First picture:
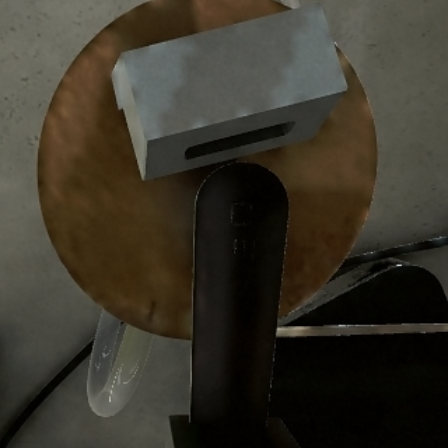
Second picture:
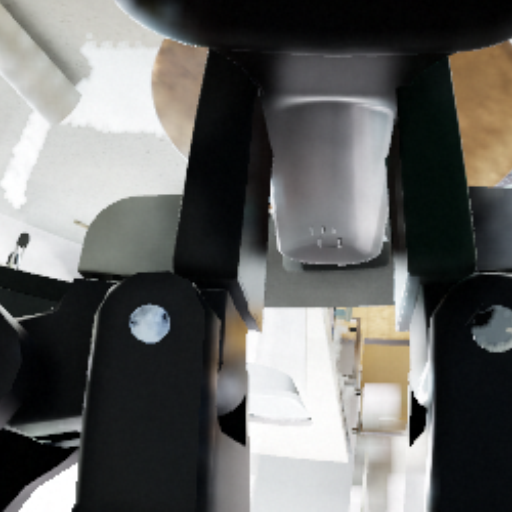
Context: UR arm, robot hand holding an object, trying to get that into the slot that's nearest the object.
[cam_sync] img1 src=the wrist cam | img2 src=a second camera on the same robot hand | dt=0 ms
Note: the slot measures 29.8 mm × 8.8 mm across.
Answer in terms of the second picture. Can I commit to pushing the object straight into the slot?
No. Tilt the object's tail end 14° toward the bottom of the picture and 15° further from the camera, pivoting on its leading end. Then guide it straight in.

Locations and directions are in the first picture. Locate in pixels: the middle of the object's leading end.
[244, 162]

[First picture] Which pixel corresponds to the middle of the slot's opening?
[238, 140]

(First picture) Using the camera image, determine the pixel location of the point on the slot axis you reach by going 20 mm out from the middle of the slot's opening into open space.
[259, 210]

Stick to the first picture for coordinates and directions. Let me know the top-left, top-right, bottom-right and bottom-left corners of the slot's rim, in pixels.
[186, 147], [297, 119], [288, 134], [182, 160]

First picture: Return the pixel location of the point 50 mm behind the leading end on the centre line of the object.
[231, 352]

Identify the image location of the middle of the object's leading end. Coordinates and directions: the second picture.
[329, 258]

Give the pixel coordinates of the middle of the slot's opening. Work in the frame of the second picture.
[334, 254]

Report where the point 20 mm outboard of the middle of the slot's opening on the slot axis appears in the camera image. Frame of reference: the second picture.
[310, 250]

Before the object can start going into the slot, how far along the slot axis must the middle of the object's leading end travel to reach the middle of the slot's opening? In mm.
6.9 mm

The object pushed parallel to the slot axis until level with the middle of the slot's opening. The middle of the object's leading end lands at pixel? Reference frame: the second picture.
[336, 259]

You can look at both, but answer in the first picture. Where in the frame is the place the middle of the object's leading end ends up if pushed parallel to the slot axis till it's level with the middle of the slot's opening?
[237, 138]
